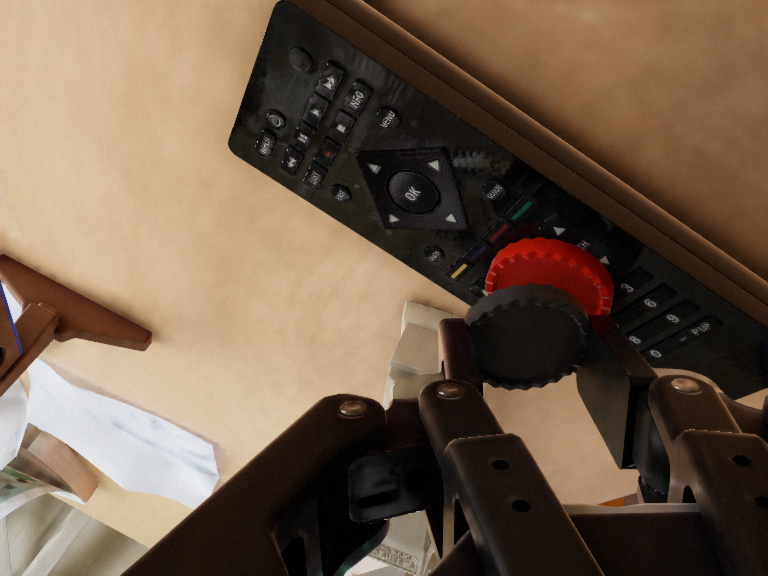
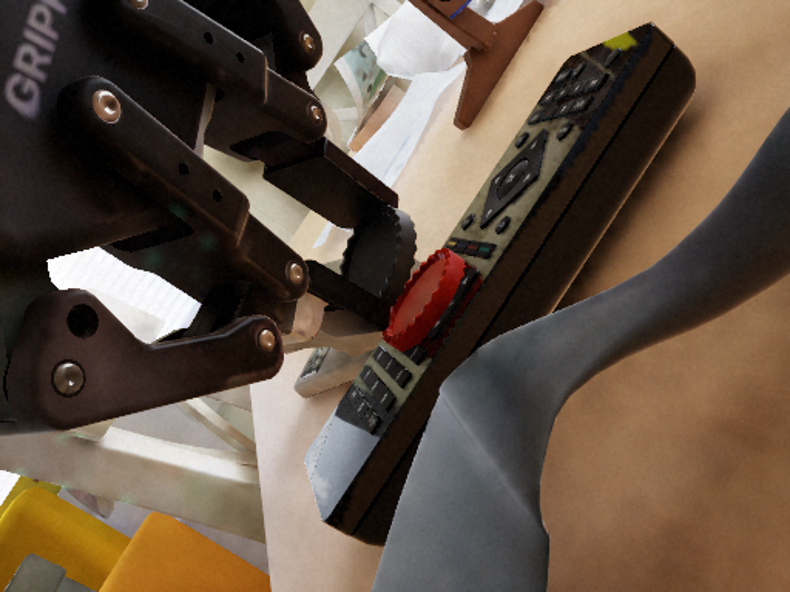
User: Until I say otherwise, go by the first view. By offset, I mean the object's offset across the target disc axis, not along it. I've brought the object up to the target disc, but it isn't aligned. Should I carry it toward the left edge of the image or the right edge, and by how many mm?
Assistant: The right edge, 3.4 mm

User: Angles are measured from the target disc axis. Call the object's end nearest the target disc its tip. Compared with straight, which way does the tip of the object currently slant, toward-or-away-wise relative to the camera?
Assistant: Away from the camera

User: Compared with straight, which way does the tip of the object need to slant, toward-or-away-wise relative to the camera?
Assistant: Toward the camera

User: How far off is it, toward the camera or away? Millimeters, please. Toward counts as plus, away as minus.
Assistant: -1.4 mm

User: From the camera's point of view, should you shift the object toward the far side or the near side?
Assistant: The near side

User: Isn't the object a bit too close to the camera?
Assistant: No

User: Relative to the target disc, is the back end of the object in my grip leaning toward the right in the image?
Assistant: Yes
